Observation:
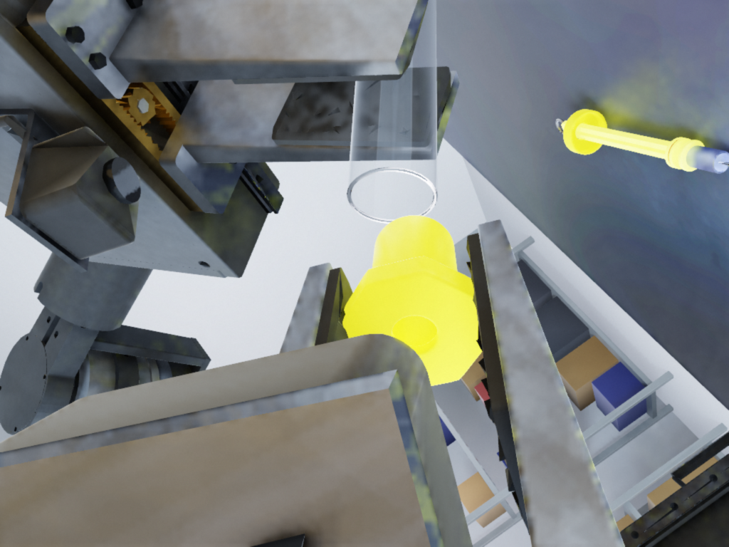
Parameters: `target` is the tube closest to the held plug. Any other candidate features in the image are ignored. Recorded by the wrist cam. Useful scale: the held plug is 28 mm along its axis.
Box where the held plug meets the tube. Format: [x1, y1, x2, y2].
[240, 120, 590, 470]
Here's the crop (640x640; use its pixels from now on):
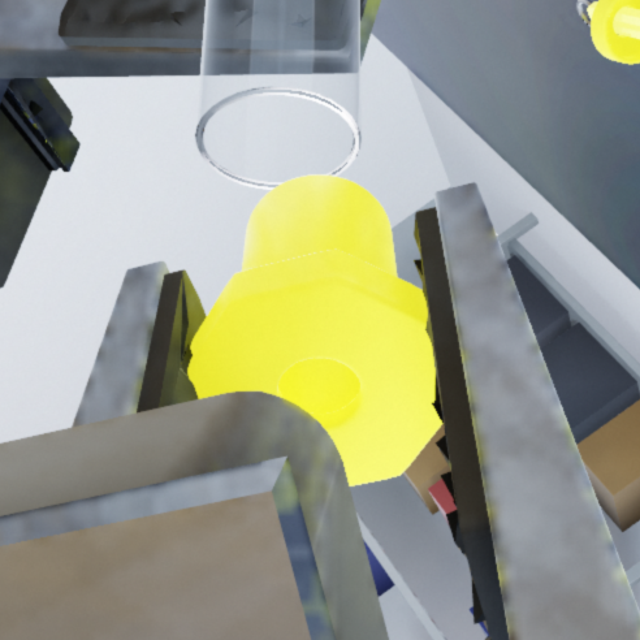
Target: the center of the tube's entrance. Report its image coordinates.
(277, 143)
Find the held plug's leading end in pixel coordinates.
(318, 237)
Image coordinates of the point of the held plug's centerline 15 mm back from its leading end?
(318, 312)
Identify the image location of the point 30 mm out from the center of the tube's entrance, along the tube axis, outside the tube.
(269, 382)
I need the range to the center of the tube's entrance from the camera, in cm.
14.2 cm
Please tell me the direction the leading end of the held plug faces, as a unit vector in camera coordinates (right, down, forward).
[0.06, -0.53, 0.85]
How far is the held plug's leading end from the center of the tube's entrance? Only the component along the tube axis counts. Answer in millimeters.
11 mm
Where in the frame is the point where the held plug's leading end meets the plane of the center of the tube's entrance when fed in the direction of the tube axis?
(319, 153)
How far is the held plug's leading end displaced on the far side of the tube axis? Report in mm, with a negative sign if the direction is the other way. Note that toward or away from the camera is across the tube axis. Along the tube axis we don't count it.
2
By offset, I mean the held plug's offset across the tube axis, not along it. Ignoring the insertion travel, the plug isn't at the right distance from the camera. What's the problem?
It's too far from the camera.
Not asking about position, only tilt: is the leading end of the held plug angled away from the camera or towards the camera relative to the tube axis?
Away
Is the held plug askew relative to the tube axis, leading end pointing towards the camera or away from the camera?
Away
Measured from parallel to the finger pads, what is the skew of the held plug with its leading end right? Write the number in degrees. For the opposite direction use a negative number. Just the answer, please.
-0.1
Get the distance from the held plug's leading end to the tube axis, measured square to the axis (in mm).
5
